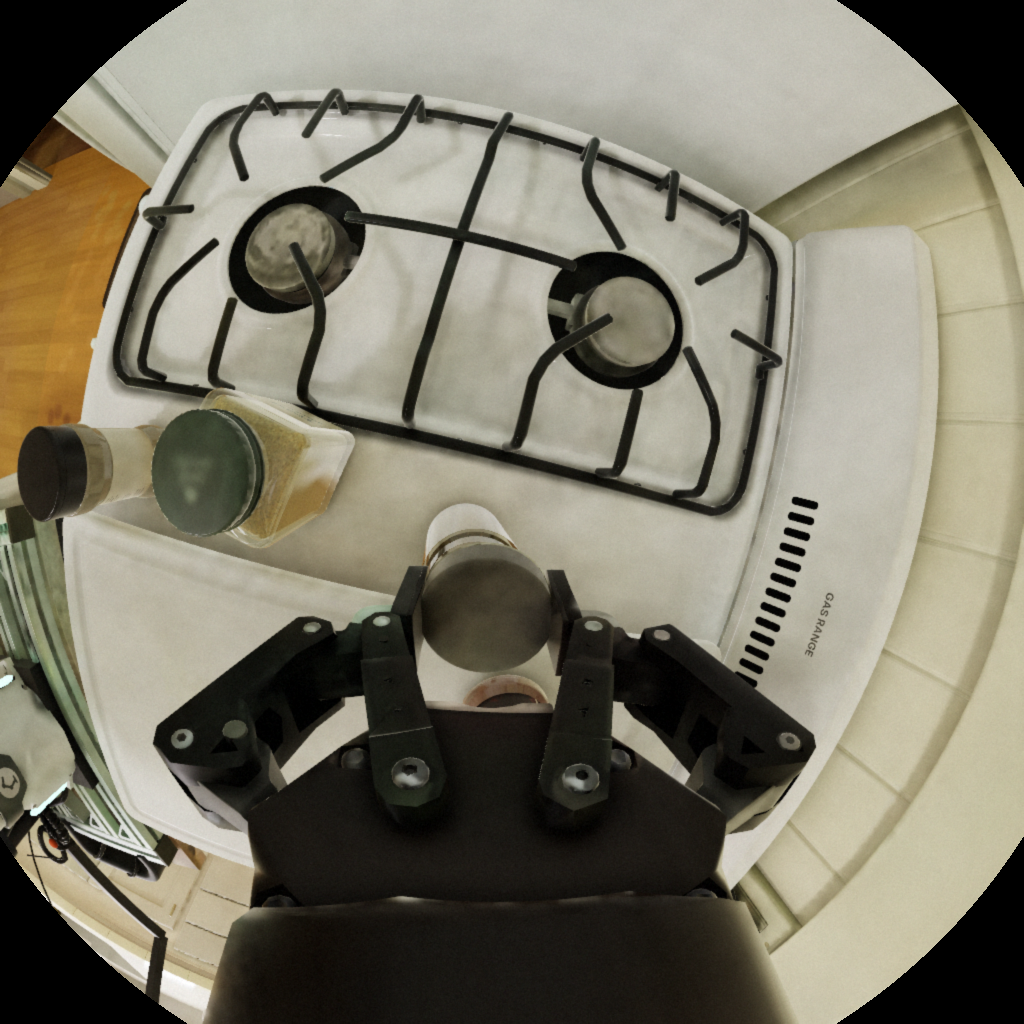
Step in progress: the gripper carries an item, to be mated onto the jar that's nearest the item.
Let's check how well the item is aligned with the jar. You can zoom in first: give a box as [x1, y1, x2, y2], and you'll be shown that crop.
[390, 470, 620, 700]
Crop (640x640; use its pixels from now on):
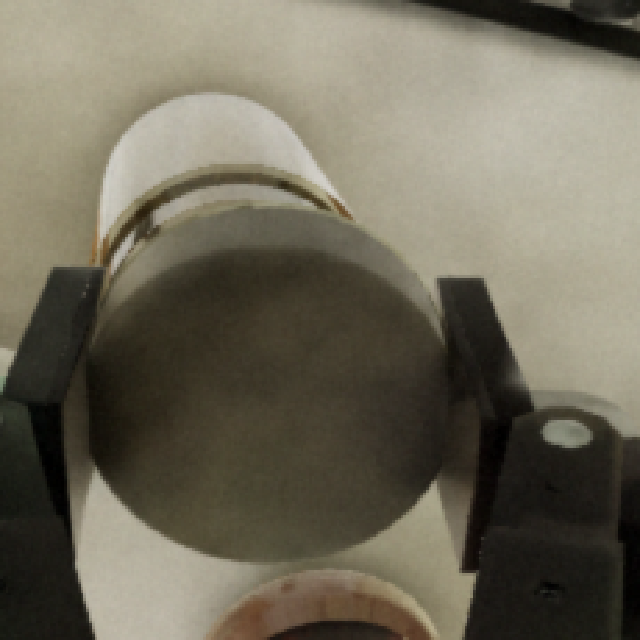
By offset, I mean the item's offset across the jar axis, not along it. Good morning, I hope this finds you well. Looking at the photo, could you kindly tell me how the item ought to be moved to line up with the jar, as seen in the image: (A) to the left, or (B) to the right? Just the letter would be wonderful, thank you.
A
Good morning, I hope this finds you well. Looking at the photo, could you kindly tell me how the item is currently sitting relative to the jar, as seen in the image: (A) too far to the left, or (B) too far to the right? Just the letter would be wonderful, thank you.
B
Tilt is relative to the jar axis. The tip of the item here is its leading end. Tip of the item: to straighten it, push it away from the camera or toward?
Away
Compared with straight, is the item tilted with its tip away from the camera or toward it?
It's tilted with its tip toward the camera.
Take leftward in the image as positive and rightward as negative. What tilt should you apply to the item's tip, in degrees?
8°
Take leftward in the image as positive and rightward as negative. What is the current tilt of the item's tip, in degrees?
-8°
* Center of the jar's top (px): (243,341)
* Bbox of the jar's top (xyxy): [96, 199, 387, 472]
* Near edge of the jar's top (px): (207,202)
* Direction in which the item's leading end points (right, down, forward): [-0.05, -0.30, 0.95]
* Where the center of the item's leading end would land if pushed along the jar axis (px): (262,342)
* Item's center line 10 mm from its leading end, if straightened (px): (277,395)
